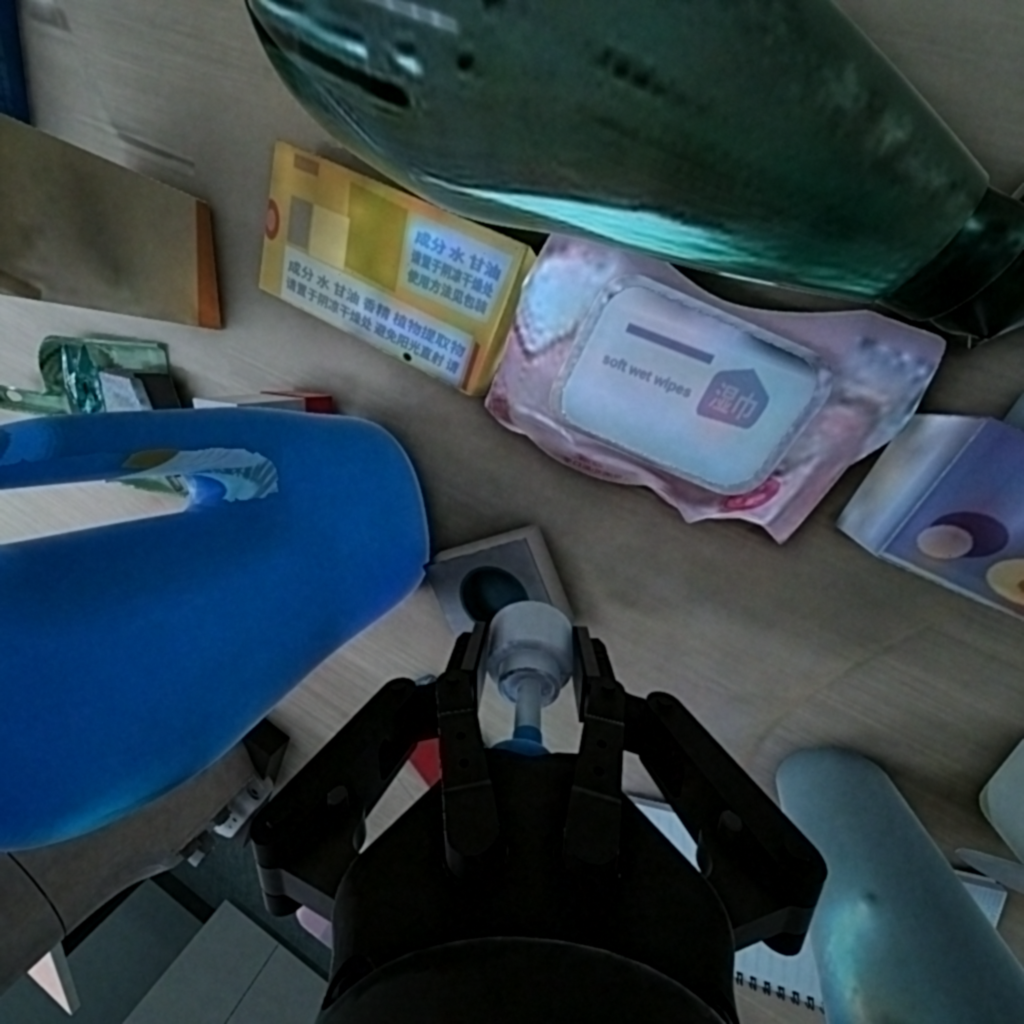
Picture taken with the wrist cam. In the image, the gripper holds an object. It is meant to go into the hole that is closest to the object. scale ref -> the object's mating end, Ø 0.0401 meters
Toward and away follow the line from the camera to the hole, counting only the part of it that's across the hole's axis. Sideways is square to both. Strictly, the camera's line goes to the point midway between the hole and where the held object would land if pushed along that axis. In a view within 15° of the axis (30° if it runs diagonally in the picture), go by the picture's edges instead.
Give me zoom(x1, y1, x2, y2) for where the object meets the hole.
zoom(420, 490, 780, 850)
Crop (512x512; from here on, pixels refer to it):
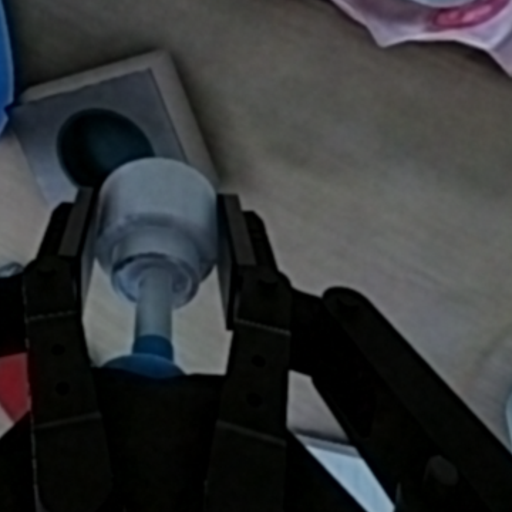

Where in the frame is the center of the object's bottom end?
(157, 203)

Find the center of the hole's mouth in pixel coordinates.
(104, 157)

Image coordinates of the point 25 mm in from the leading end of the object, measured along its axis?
(156, 263)

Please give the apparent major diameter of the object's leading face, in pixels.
116

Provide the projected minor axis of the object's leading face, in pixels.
87

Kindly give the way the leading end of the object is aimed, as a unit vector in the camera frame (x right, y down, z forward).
[0.06, -0.46, 0.89]

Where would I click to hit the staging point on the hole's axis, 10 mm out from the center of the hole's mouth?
(95, 169)

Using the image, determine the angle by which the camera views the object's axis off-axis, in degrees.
44

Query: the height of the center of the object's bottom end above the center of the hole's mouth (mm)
36

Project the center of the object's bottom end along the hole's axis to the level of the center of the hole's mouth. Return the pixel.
(182, 151)

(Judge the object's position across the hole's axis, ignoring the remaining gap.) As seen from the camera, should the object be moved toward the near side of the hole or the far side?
far

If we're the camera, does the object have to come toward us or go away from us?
away from us

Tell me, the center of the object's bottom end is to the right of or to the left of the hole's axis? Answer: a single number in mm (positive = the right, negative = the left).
26

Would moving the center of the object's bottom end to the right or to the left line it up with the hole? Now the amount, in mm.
26 mm left

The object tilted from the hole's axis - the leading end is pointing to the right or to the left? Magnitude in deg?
18° left

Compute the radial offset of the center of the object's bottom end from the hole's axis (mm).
35
